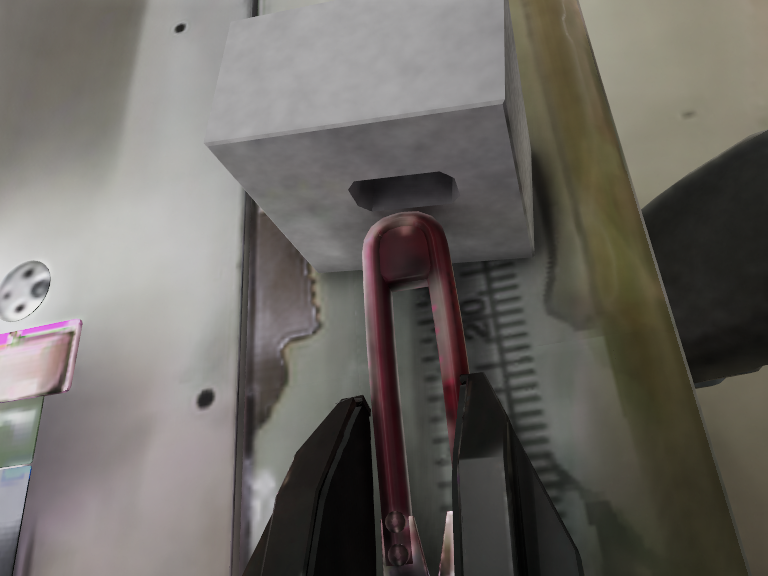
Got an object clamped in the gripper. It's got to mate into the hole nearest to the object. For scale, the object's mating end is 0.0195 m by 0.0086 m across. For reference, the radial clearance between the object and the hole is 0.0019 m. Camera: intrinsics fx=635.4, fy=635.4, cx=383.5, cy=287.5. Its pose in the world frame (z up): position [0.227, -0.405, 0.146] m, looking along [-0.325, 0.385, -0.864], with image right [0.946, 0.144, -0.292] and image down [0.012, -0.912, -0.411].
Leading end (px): (402, 216)
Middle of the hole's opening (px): (403, 192)
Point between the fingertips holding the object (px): (420, 389)
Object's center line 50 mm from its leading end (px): (426, 445)
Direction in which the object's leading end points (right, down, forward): [-0.08, -0.93, 0.36]
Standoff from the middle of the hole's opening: 2 mm
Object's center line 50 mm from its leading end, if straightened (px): (388, 443)
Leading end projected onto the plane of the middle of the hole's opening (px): (403, 208)
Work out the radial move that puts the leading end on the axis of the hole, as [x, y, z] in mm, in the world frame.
[1.8, 0.1, 6.0]
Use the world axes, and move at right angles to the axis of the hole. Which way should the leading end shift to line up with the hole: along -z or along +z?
+z
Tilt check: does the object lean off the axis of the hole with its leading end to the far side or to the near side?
Near side
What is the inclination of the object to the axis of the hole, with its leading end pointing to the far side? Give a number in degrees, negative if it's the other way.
-3
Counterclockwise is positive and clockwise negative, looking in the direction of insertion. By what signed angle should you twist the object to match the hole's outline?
+5°
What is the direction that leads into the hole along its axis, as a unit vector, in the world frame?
[-0.08, 1.00, 0.00]
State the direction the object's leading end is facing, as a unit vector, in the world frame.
[-0.20, 0.97, 0.10]
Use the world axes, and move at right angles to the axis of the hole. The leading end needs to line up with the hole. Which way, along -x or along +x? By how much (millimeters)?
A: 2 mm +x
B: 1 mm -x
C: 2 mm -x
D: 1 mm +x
A
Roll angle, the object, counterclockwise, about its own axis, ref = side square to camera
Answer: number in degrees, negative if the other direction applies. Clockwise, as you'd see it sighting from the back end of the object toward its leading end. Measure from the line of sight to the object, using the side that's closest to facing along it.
7
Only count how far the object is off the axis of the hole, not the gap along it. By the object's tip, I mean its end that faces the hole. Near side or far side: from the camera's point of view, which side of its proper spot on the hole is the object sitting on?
Far side
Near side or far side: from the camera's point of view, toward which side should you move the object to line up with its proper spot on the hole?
Near side
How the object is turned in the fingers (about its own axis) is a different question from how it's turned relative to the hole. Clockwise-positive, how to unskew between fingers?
-6°
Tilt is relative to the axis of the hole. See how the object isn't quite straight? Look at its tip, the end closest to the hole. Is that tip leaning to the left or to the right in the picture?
Left
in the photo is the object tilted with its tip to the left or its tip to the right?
left
